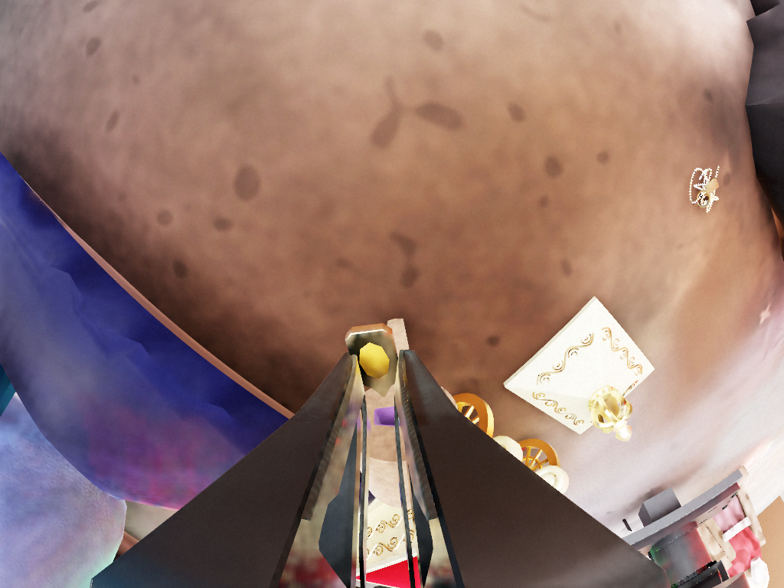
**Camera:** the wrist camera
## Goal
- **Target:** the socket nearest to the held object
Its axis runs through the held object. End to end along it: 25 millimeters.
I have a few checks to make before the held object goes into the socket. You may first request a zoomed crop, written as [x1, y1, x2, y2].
[280, 240, 540, 500]
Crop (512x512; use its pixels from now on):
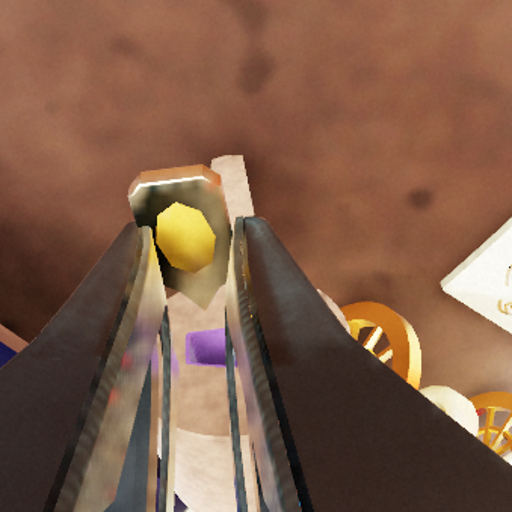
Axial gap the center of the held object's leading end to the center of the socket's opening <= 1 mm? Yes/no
No
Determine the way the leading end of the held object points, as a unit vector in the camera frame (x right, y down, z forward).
[0.16, 0.84, 0.51]
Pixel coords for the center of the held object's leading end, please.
[205, 306]
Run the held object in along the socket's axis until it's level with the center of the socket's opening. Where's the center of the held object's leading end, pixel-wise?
[230, 401]
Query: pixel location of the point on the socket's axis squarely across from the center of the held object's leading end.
[216, 250]
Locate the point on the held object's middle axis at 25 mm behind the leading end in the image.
[172, 173]
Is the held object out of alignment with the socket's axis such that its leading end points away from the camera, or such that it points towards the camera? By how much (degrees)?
Away, 3.4°
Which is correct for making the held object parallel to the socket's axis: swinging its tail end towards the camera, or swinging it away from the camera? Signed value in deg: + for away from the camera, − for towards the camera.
+3.4
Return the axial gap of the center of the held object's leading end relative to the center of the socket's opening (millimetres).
23.4 mm
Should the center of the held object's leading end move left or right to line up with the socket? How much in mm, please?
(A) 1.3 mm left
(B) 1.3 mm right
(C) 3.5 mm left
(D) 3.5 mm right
D
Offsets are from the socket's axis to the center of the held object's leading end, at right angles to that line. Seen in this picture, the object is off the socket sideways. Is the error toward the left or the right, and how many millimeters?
Toward the left, 3.5 mm
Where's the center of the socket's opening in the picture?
[237, 346]
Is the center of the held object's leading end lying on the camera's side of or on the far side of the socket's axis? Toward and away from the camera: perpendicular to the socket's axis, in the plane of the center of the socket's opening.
Camera's side
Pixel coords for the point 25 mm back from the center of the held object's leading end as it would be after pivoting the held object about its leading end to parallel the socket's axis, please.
[172, 166]
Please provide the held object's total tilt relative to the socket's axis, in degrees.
3.4°
